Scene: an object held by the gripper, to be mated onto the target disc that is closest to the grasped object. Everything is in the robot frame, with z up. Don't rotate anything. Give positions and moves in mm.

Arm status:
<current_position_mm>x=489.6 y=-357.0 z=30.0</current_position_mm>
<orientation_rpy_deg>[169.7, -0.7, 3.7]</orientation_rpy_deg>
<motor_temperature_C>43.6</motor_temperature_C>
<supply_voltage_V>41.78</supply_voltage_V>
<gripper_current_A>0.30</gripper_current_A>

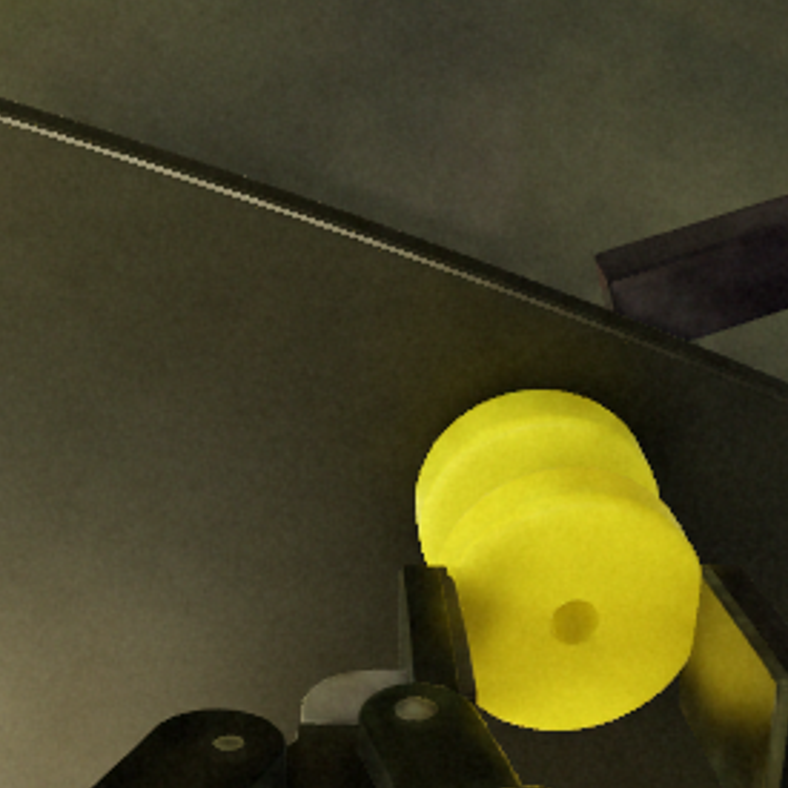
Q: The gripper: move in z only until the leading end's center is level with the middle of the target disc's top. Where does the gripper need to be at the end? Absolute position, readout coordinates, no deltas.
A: x=489.6 y=-357.0 z=16.3
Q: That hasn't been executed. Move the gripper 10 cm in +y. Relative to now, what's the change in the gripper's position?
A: x=0.0 y=100.0 z=0.0
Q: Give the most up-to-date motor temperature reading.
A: 43.6 C
